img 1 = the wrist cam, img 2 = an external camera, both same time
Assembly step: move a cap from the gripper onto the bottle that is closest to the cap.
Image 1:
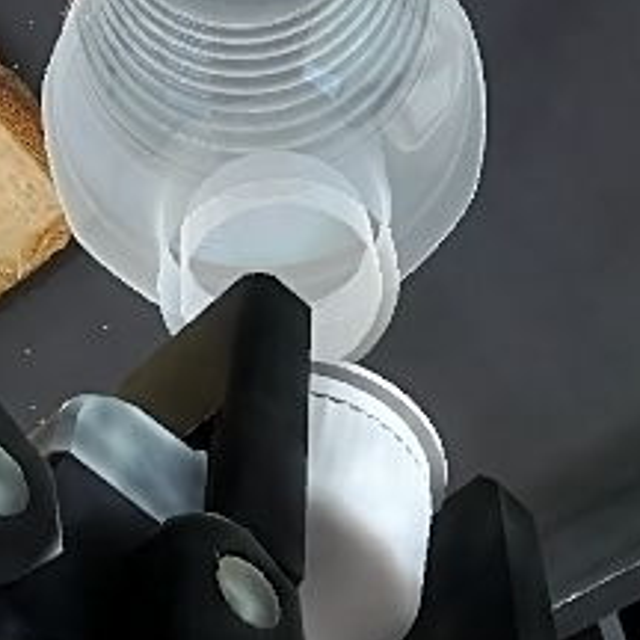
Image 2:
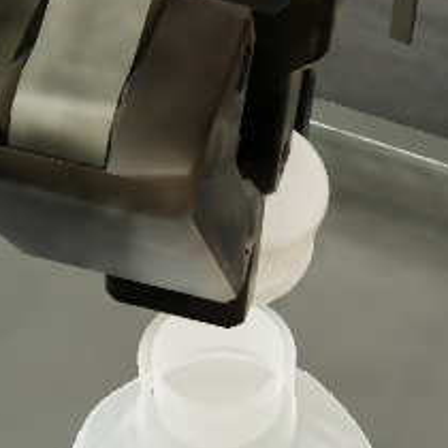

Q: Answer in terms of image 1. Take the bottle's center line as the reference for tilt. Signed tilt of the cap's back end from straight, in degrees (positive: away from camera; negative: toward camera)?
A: +6°
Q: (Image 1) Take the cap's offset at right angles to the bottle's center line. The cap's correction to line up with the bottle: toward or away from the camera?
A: Toward
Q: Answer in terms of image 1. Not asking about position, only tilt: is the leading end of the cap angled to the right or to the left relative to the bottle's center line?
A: Right
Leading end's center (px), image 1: (300, 461)
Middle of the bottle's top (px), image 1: (281, 294)
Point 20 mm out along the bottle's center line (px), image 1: (292, 394)
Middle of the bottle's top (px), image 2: (218, 349)
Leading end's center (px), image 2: (227, 234)
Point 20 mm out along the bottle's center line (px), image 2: (216, 273)
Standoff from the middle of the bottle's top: 28.2 mm
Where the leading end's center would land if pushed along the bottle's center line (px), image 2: (228, 342)
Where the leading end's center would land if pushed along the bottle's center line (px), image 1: (283, 311)
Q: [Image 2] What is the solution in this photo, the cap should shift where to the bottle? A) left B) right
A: A
